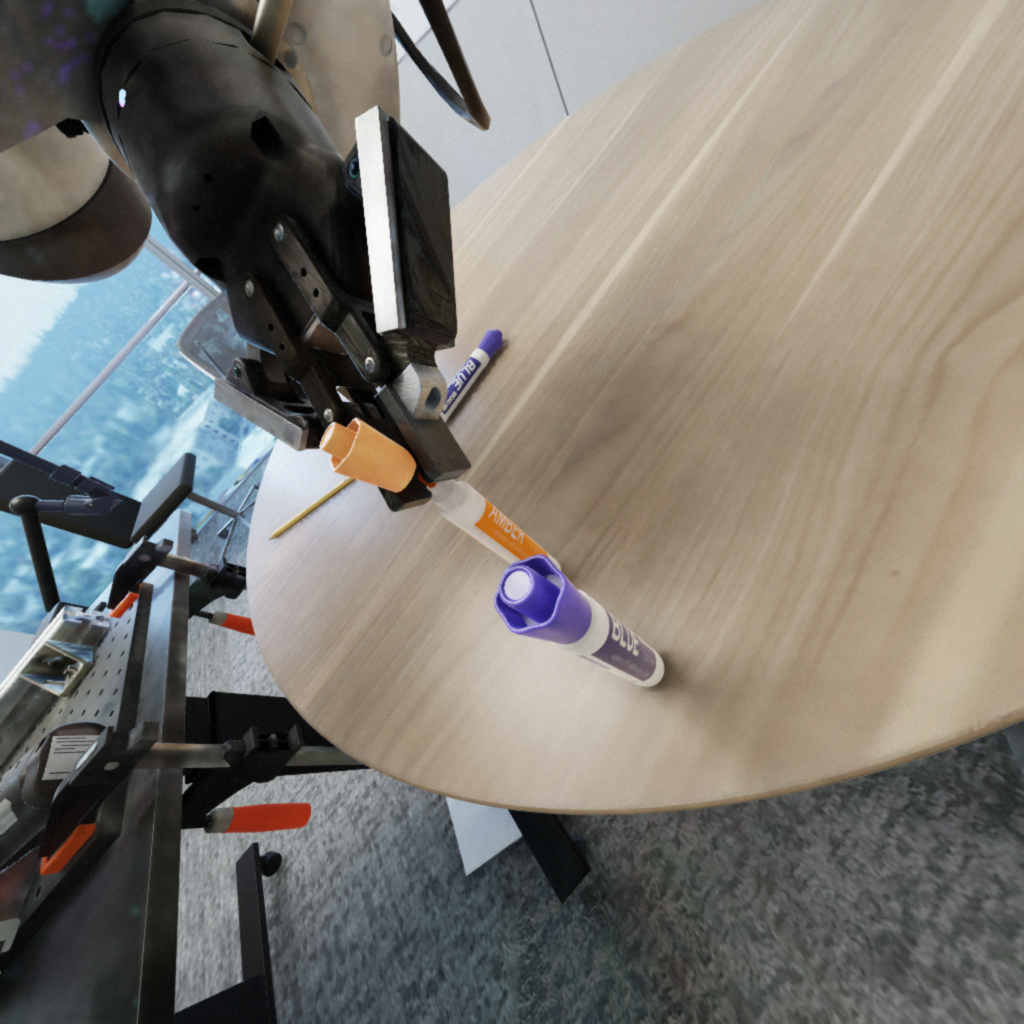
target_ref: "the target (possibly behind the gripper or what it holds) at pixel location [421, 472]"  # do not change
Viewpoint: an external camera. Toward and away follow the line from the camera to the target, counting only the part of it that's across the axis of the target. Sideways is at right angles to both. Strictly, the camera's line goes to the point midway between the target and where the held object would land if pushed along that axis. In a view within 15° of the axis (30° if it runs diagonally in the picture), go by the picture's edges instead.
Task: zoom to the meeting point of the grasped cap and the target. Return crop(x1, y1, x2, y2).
crop(300, 410, 460, 570)
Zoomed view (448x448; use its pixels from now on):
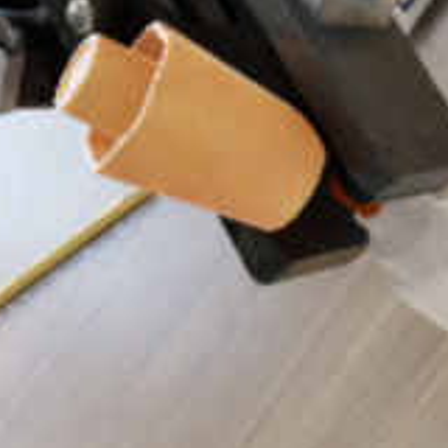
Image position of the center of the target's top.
(338, 175)
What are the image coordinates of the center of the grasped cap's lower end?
(292, 176)
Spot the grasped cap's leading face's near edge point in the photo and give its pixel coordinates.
(312, 194)
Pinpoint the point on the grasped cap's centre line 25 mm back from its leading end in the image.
(104, 84)
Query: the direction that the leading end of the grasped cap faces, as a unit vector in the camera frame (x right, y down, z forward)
[0.67, 0.35, 0.65]
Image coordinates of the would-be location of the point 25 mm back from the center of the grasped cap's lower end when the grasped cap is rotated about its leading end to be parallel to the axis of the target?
(133, 57)
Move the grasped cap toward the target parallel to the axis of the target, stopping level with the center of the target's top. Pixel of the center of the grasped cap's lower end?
(326, 201)
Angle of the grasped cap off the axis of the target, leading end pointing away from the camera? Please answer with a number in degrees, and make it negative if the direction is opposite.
-6
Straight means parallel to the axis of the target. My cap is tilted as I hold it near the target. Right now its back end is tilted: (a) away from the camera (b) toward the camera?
a
